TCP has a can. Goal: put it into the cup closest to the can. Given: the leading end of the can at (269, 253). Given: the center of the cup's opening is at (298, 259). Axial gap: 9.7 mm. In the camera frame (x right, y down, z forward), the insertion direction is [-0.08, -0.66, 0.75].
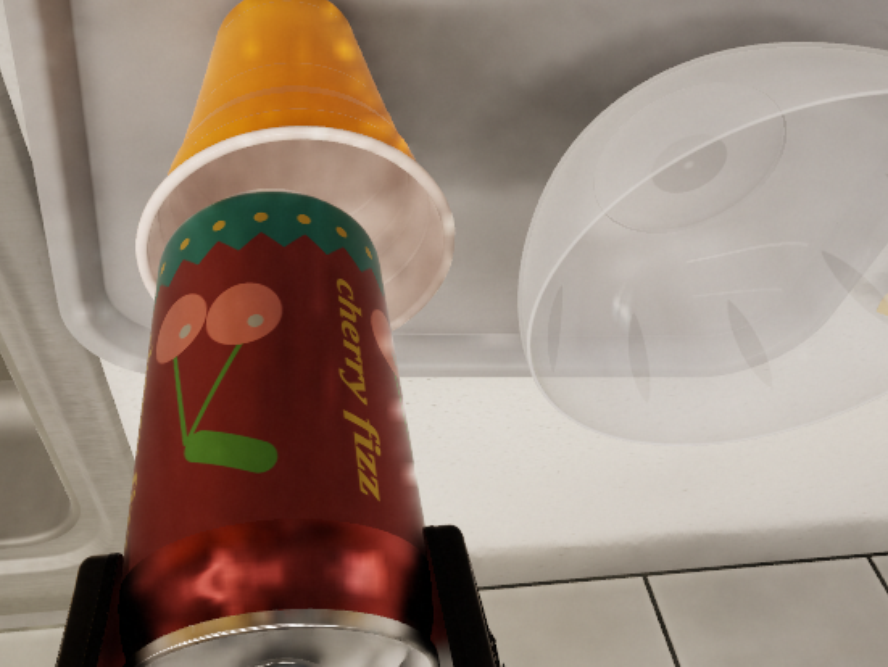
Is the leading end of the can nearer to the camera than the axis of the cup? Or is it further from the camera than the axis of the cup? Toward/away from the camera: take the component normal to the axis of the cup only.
nearer

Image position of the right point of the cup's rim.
(444, 252)

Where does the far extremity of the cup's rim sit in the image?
(300, 352)

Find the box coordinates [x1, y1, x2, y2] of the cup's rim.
[147, 141, 443, 351]

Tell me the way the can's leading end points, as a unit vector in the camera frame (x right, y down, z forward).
[-0.08, -0.66, 0.75]

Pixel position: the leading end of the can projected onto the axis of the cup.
(299, 284)

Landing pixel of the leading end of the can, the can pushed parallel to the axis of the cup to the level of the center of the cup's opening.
(269, 228)

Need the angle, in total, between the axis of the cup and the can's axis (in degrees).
0.2°
